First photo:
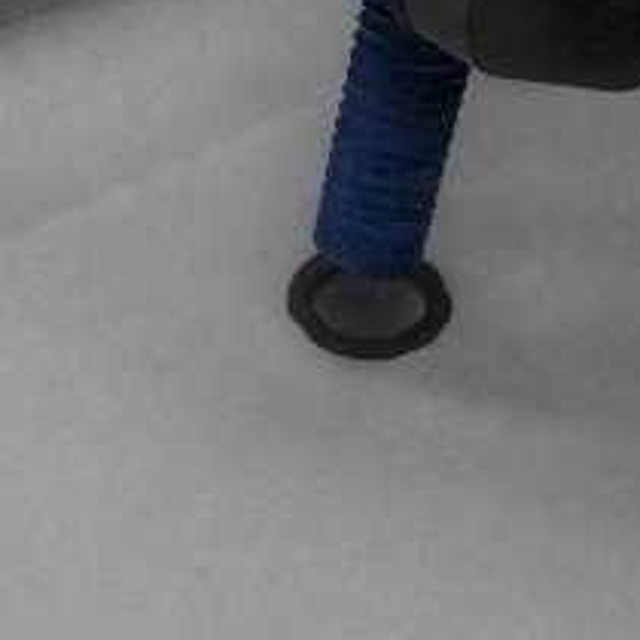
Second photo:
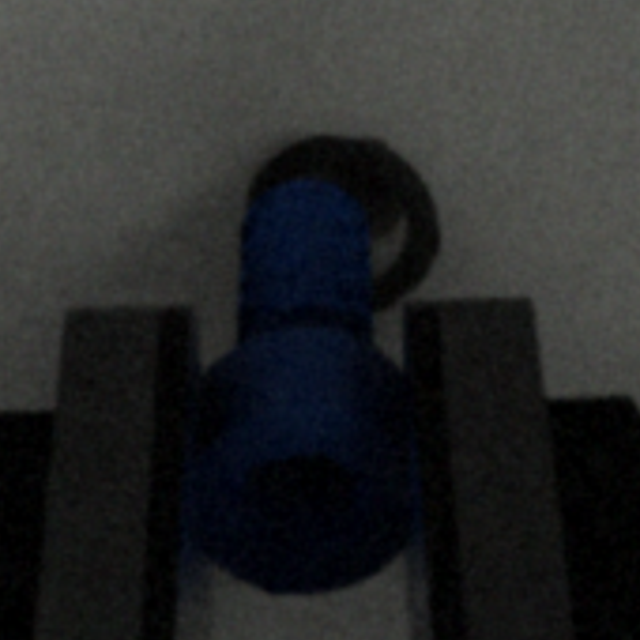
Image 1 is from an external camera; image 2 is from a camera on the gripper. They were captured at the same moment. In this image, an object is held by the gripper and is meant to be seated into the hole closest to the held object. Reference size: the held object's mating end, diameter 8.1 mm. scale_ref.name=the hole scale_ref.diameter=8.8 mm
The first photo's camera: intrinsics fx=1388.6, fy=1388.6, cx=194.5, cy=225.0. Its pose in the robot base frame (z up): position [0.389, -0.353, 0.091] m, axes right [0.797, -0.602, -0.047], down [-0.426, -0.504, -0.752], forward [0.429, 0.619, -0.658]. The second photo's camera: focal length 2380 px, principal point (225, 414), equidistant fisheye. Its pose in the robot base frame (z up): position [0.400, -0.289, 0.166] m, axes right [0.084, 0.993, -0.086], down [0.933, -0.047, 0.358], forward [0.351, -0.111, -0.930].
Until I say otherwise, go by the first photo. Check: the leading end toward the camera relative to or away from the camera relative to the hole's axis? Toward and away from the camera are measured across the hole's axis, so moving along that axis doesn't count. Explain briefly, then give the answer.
The first photo: leading end at (366, 250), hole at (368, 298)
The second photo: leading end at (305, 229), hole at (340, 227)
Let g be the gap along the axis, d the offset away from the first photo's camera, and s the offset to the right in the first photo
s ≈ -0.4 mm
In the first photo it looks 3.5 mm out along the axis: 0.72 g + 0.7 d = 3.5
In the second photo it looks -2.2 mm across the axis (right is positive): 0.84 d - 0.54 s = -2.2
Solving: g = 7.7 mm, d = -2.9 mm
=> toward
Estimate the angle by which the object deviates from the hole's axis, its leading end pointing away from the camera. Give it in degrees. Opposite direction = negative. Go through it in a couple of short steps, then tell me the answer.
Leading end at (366, 250)
10 mm back along its center line: (393, 127)
If it were straight, that would be at (371, 141)
The difference has a component of 18.3 px away from the camera
At about 8.92 px/mm, that's 18.3 / 8.92 = 2.1 mm
Its rear end leans asin(2.1 / 10) = 12° that way, so its leading end points toward the camera
=> -12
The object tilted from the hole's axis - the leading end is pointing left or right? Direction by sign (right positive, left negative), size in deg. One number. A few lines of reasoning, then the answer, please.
Leading end at (366, 250)
10 mm back along its center line: (393, 127)
If it were straight, that would be at (371, 141)
The difference has a component of 22.1 px right
At about 14.77 px/mm, that's 22.1 / 14.77 = 1.5 mm
Its rear end leans asin(1.5 / 10) = 9° that way, so its leading end points left
=> -9
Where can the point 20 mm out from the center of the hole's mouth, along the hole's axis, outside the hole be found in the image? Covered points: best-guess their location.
(379, 87)
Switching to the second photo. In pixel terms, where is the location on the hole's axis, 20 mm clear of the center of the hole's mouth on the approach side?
(326, 325)
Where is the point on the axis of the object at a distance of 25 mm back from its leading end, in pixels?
(308, 466)
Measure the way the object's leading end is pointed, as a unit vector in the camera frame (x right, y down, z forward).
[0.02, -0.58, 0.82]
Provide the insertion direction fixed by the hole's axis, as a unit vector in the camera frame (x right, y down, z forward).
[0.09, -0.36, 0.93]
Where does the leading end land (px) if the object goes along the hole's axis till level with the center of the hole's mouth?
(311, 197)
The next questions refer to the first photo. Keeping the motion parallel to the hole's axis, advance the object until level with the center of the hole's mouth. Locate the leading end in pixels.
(362, 323)
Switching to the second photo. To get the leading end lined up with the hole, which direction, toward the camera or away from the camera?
away
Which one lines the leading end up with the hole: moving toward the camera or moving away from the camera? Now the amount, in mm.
away, 1.8 mm
